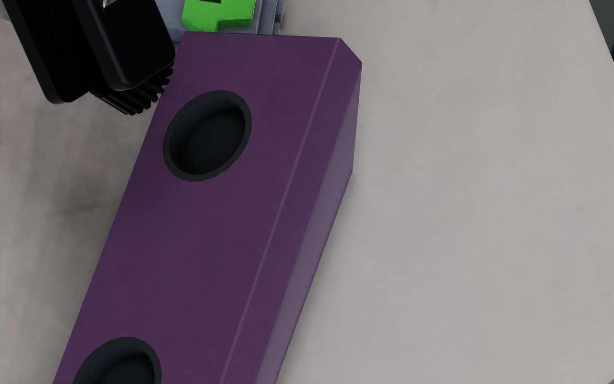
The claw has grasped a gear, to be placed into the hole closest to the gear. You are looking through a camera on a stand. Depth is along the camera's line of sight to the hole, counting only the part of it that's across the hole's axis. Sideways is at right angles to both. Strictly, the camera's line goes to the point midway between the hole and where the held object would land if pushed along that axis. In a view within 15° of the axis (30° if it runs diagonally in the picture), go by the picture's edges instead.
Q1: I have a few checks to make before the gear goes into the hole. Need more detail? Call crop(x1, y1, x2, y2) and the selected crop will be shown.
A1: crop(80, 30, 290, 240)
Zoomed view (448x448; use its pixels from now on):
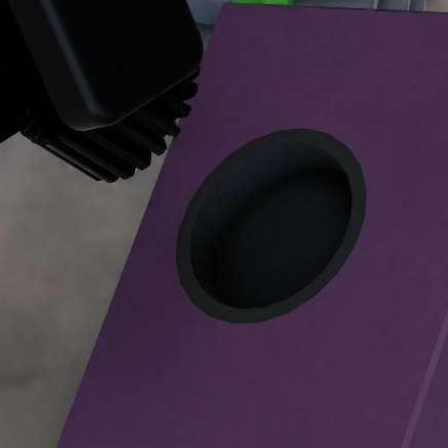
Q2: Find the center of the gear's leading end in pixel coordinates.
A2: (139, 106)
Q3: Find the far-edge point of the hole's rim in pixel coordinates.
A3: (220, 179)
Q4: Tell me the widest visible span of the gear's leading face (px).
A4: 173 px
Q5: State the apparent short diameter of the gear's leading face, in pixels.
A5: 97 px
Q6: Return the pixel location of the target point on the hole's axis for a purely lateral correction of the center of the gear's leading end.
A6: (139, 105)
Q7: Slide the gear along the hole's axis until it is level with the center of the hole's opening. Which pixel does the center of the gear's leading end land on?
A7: (270, 226)
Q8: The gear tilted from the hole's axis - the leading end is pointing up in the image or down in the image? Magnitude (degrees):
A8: Up, 8 degrees
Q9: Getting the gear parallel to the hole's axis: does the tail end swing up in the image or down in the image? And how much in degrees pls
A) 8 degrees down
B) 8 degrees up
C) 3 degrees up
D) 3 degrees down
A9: B
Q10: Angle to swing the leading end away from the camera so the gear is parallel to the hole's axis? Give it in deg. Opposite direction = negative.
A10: 10
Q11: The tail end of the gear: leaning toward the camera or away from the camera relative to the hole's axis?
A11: Away
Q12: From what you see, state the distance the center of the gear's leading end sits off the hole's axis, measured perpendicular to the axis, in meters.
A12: 0.0002 m
